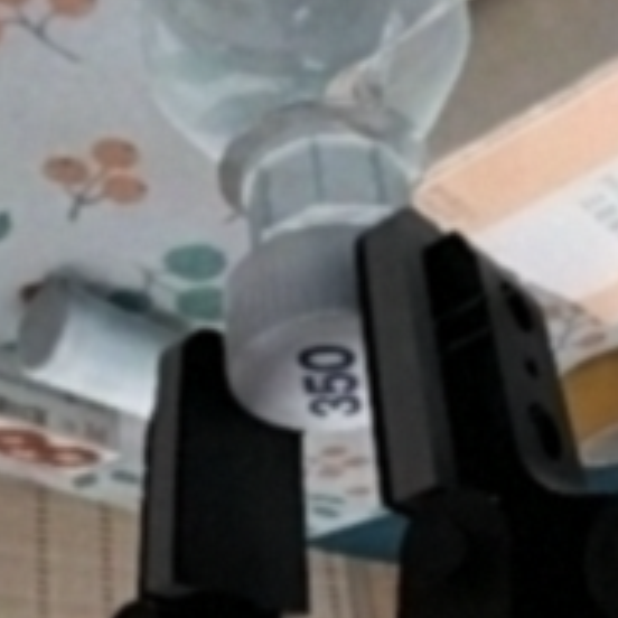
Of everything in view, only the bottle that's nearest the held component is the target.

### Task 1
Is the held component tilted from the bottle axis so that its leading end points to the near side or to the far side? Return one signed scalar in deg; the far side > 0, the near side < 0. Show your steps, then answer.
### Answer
Leading end at [329, 292]
10 mm back along its center line: [337, 351]
If it were straight, that would be at [338, 356]
The difference has a component of 3.9 px to the near side
At about 3.33 px/mm, that's 3.9 / 3.33 = 1.2 mm
Its tail end leans asin(1.2 / 10) = 7° that way, so its leading end points to the far side
Answer: 7
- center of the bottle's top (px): [335, 252]
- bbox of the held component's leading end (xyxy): [223, 221, 433, 352]
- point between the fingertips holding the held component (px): [325, 349]
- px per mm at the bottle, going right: 7.0
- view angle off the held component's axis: 53°
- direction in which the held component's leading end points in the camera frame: [-0.17, -0.69, 0.70]
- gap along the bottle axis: 6.4 mm
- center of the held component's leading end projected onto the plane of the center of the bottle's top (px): [323, 254]
